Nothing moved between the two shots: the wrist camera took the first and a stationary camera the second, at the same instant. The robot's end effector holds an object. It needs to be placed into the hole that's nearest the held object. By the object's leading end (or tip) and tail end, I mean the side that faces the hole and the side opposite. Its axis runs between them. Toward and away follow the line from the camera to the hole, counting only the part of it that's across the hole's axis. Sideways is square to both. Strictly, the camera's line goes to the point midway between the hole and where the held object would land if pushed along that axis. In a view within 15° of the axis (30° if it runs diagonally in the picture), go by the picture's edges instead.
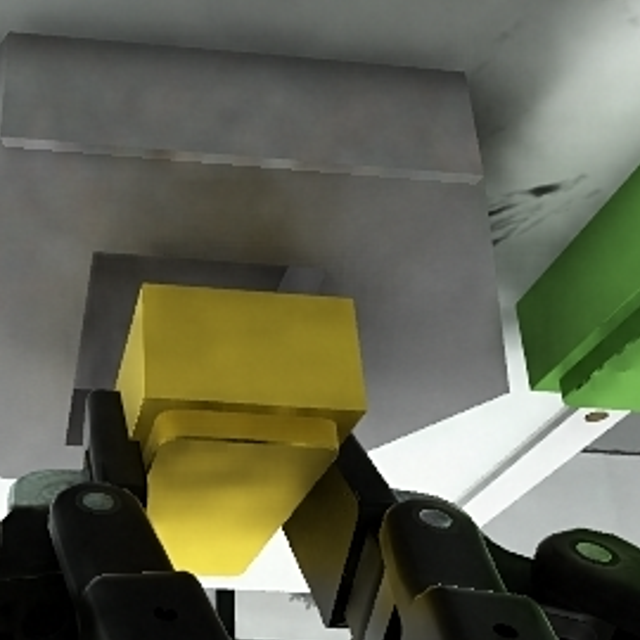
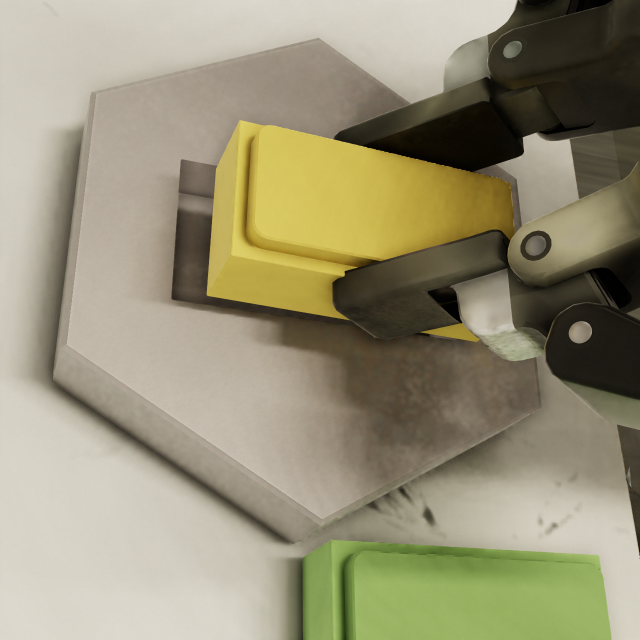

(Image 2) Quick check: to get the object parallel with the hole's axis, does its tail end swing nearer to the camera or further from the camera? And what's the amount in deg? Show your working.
If it were straight, the object would be seen about 35° from end-on
It's seen about 35° from end-on
Its tail end leans 35 - 35 = 0°
Final answer: 0°

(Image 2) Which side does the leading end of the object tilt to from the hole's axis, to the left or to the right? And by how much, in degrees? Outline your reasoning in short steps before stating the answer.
Leading end at (348, 256)
20 mm back along its center line: (383, 214)
If it were straight, that would be at (382, 212)
The difference has a component of 2.0 px to the right
At about 4.77 px/mm, that's 2.0 / 4.77 = 0.4 mm
Its tail end leans asin(0.4 / 20) = 1° that way, so its leading end points to the left
Final answer: Left, 1°

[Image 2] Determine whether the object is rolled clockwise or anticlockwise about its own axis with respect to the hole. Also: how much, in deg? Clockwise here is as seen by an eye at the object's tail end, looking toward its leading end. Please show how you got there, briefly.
Across its leading end, its midline runs from (211, 230) to (473, 280)
Matched to the hole, that would run from (211, 232) to (473, 278)
So it's rolled about 1° clockwise
Final answer: Clockwise, 1°

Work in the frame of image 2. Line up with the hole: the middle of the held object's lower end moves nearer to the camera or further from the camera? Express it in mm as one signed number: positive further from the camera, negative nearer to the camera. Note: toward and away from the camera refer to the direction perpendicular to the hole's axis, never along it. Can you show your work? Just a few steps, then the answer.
Image 2: leading end at (348, 256), hole at (320, 250)
Image 1: leading end at (202, 396), hole at (173, 372)
Let g be the gap along the axis, d the offset away from image 2's camera, and s the offset to the right in image 2
s ≈ 5.9 mm
In image 2 it looks 2.6 mm out along the axis: 0.57 g + 0.82 d - 0.02 s = 2.6
In image 1 it looks 4.4 mm out along the axis: 0.86 g - 0.34 d - 0.37 s = 4.4
Solving: g = 7.0 mm, d = -1.6 mm
Final answer: 1.6

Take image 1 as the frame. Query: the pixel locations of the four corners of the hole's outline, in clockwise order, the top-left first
(93, 251), (328, 268), (229, 455), (65, 445)

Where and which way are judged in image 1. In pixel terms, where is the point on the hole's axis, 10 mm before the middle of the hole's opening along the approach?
(174, 420)

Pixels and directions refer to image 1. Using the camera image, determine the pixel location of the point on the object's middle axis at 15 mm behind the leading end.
(205, 472)

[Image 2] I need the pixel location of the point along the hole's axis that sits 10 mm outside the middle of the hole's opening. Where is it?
(335, 230)

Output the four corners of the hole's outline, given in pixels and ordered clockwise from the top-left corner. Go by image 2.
(180, 158), (447, 209), (457, 340), (171, 299)

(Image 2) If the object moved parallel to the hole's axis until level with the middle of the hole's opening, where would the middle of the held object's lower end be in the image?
(337, 270)

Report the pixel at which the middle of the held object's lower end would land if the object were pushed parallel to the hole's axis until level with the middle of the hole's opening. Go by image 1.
(201, 362)
